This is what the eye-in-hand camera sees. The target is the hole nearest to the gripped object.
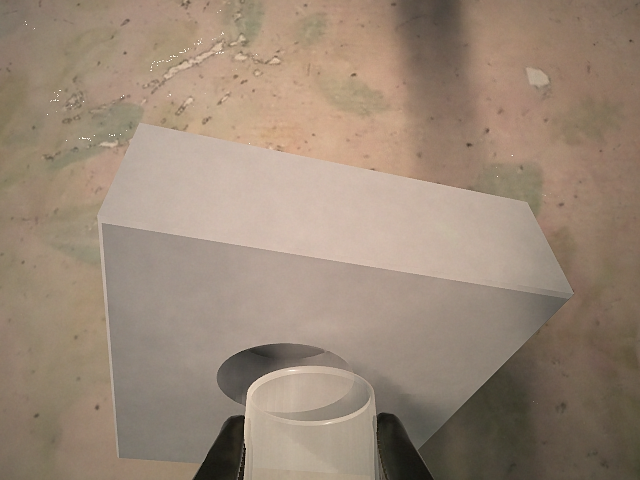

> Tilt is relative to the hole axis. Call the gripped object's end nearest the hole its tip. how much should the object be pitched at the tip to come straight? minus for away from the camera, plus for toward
-2°

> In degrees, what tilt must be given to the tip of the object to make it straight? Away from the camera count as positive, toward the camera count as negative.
+2°

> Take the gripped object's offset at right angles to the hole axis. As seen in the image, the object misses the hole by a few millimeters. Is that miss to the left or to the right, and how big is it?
To the right, 5.1 mm

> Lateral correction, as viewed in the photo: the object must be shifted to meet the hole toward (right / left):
Left

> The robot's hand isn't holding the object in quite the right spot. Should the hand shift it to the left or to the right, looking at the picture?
It should shift it to the left.

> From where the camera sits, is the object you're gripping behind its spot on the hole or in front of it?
In front

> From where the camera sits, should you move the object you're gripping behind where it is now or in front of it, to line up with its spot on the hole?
Behind
